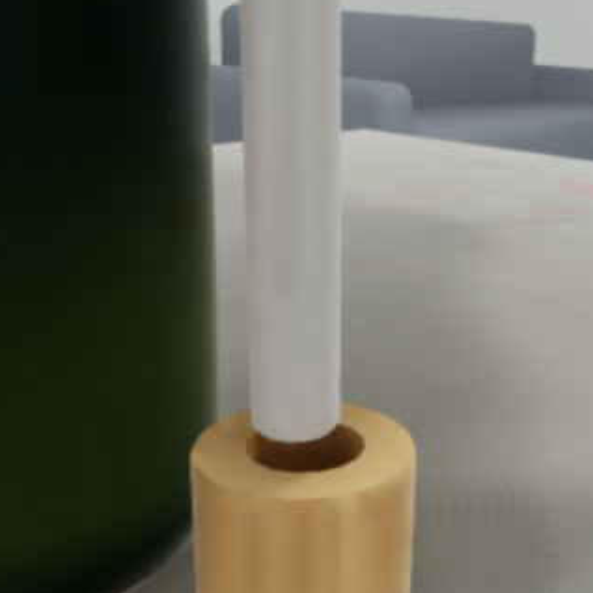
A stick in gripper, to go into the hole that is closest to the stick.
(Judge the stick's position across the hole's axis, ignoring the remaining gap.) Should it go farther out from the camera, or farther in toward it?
Farther out from the camera, 1.6 mm.
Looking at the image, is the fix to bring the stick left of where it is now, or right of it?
The fix is to bring it right.
